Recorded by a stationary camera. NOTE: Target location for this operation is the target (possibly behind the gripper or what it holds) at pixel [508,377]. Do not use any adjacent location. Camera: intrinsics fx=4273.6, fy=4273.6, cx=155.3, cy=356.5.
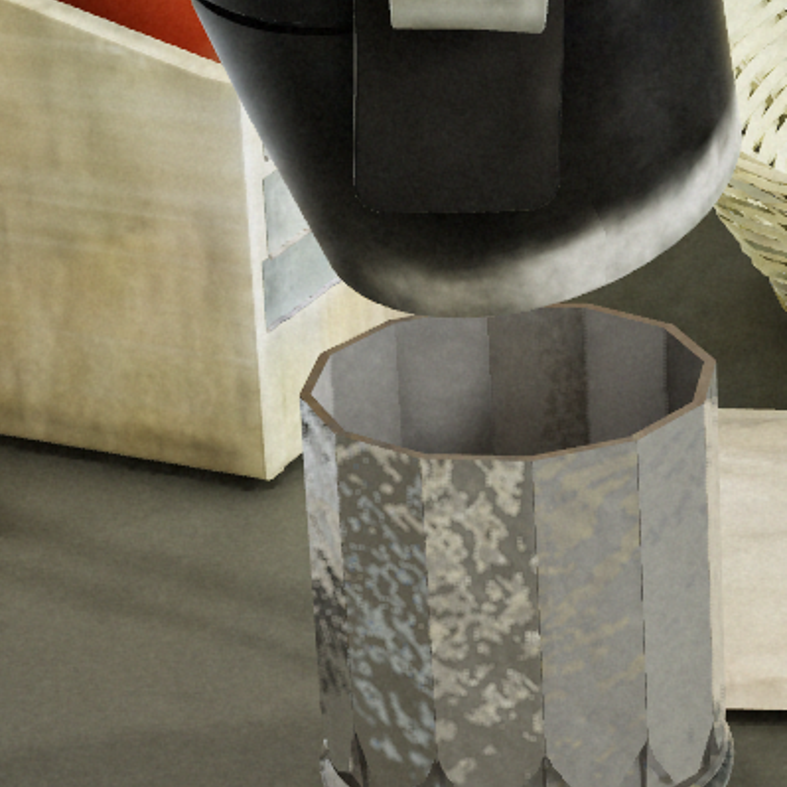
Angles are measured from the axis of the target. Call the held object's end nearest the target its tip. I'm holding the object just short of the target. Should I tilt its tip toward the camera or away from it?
Toward the camera.
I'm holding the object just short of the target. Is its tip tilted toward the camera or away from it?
Away from the camera.
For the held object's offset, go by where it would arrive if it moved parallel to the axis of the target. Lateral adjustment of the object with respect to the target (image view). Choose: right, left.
Left
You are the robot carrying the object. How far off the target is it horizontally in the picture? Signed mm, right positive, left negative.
+3.7 mm
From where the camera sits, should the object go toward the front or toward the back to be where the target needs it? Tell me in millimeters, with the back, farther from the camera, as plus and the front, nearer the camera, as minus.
+3.6 mm
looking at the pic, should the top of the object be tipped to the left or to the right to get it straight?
right
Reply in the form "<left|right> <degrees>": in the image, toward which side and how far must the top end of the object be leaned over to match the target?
right 13.4
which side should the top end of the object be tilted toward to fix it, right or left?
right
